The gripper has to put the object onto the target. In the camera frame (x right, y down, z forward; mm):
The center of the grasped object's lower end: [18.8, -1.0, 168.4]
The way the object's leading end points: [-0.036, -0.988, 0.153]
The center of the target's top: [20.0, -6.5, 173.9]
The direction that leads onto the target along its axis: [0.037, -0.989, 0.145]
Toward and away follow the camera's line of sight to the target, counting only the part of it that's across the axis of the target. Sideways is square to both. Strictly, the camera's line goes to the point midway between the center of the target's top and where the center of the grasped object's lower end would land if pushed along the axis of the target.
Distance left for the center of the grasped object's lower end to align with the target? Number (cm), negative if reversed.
-0.04
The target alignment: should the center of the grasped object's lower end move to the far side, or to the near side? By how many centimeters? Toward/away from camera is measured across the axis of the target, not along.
0.47 cm to the far side
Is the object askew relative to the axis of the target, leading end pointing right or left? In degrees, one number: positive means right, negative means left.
-4.2
